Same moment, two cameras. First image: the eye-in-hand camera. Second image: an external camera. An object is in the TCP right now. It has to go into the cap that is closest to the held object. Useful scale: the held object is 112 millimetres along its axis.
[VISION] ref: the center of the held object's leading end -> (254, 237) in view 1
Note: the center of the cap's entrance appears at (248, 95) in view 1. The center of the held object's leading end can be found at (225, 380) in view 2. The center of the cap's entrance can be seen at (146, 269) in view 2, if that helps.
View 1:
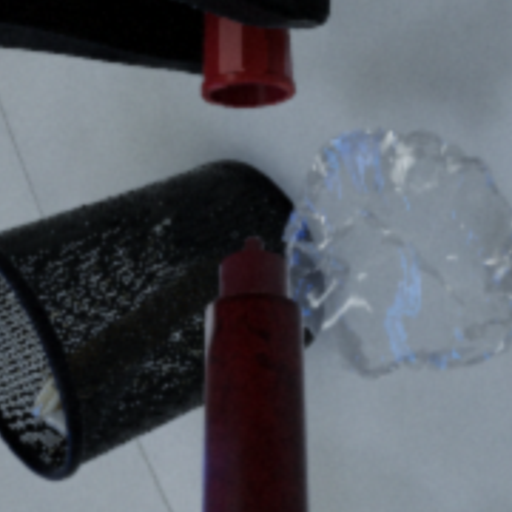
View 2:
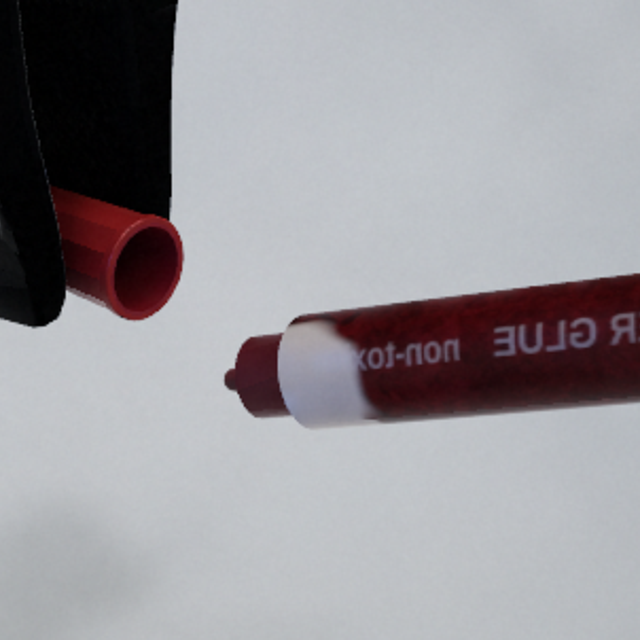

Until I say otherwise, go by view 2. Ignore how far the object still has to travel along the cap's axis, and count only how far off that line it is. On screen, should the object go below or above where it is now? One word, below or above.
above
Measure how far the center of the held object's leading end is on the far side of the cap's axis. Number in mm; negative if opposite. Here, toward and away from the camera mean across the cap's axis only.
-0.6
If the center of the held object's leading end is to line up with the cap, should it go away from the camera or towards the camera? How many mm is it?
0.6 mm away
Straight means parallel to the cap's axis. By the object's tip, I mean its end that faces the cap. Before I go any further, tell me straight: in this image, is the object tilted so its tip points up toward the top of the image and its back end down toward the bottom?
No
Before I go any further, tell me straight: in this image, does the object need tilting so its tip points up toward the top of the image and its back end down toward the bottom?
Yes
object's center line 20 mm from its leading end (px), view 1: (254, 354)
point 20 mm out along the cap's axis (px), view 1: (252, 225)
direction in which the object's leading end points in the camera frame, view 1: [-0.01, -0.74, 0.68]
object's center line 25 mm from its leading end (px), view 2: (391, 363)
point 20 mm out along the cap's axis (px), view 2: (253, 309)
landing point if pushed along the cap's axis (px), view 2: (116, 336)
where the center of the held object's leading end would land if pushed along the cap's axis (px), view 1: (249, 112)
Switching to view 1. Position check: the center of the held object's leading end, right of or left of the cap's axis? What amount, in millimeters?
0.1 mm right
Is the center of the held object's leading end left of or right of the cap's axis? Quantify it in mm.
0.1 mm right
